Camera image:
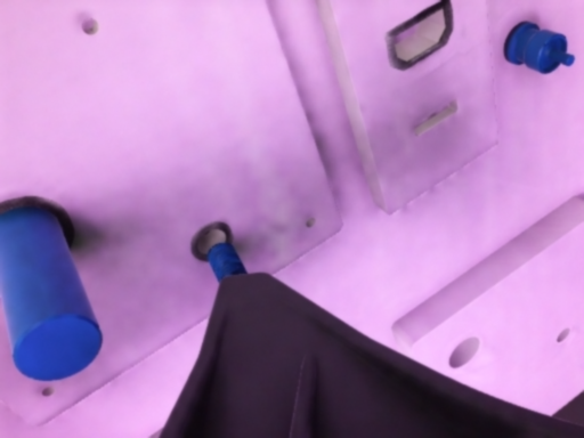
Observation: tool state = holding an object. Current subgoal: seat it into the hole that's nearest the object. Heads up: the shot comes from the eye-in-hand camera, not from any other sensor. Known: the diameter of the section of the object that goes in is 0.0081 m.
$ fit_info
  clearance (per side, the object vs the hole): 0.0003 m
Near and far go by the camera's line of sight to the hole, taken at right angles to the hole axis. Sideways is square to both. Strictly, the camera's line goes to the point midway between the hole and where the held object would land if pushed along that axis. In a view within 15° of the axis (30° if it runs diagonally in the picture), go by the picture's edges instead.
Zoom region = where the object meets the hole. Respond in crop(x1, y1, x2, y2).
crop(160, 180, 280, 300)
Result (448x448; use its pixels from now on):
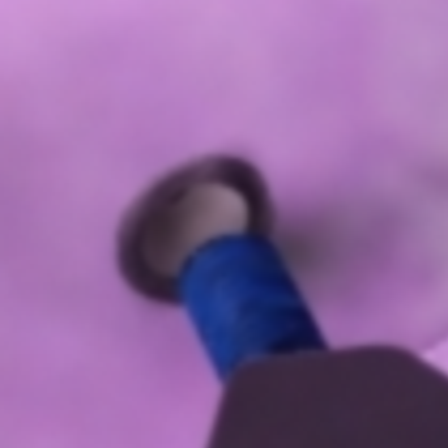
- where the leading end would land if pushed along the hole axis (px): (212, 250)
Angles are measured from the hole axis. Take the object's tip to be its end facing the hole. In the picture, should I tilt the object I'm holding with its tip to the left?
Yes
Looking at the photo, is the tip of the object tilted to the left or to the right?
To the right.
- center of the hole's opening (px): (197, 233)
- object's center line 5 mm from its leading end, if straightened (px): (254, 308)
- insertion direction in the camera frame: [-0.48, -0.49, 0.73]
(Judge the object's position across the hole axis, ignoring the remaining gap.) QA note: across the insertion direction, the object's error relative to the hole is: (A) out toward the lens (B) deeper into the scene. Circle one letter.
B
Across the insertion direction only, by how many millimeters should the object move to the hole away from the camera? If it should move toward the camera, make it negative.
-2.2 mm
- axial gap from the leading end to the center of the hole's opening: 3.3 mm
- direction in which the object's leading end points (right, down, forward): [-0.38, -0.53, 0.75]
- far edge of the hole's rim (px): (223, 269)
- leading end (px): (228, 272)
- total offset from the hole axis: 2.2 mm
